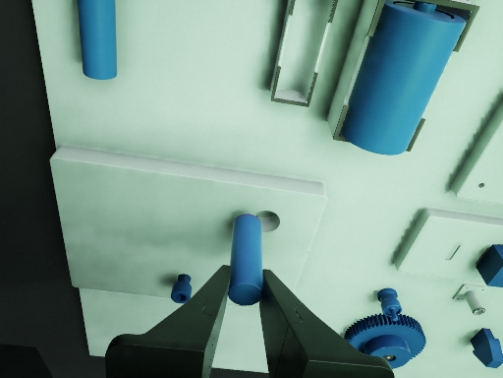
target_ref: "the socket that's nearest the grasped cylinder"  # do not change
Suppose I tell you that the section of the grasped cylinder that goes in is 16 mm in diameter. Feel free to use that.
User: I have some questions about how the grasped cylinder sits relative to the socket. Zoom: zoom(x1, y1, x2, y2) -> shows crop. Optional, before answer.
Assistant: zoom(150, 170, 310, 330)
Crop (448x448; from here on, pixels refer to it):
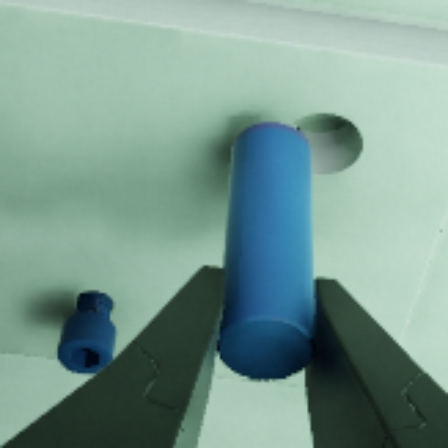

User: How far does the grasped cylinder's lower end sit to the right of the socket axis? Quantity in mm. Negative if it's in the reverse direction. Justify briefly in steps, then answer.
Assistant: Leading end at (271, 151), socket at (322, 145)
Gap along the axis ≈ 7.4 mm
Pushed straight in, it lands at (272, 127)
Its miss has a component of 49.7 px to the left
Scale that way ≈ 4.83 px/mm
Offset = 49.7 / 4.83 = 10.3 mm
So: -10.3

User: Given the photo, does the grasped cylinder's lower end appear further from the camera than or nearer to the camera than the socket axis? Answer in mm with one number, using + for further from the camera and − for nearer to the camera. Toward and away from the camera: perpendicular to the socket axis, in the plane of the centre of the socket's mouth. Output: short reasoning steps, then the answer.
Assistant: Leading end at (271, 151), socket at (322, 145)
Gap along the axis ≈ 7.4 mm
Pushed straight in, it lands at (272, 127)
Its miss has a component of 17.6 px nearer to the camera
Scale that way ≈ 3.67 px/mm
Offset = 17.6 / 3.67 = 4.8 mm
So: -4.8

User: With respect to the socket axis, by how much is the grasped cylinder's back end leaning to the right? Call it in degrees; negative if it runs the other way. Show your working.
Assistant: Leading end at (271, 151)
30 mm back along its center line: (268, 263)
If it were straight, that would be at (267, 265)
The difference has a component of 0.7 px to the right
At about 5.64 px/mm, that's 0.7 / 5.64 = 0.1 mm
Its back end leans asin(0.1 / 30) = 0° that way
So: 0
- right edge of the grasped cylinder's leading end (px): (311, 151)
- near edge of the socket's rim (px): (322, 113)
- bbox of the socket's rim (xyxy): [281, 114, 362, 175]
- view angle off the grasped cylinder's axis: 41°
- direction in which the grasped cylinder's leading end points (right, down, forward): [0.01, -0.58, 0.82]
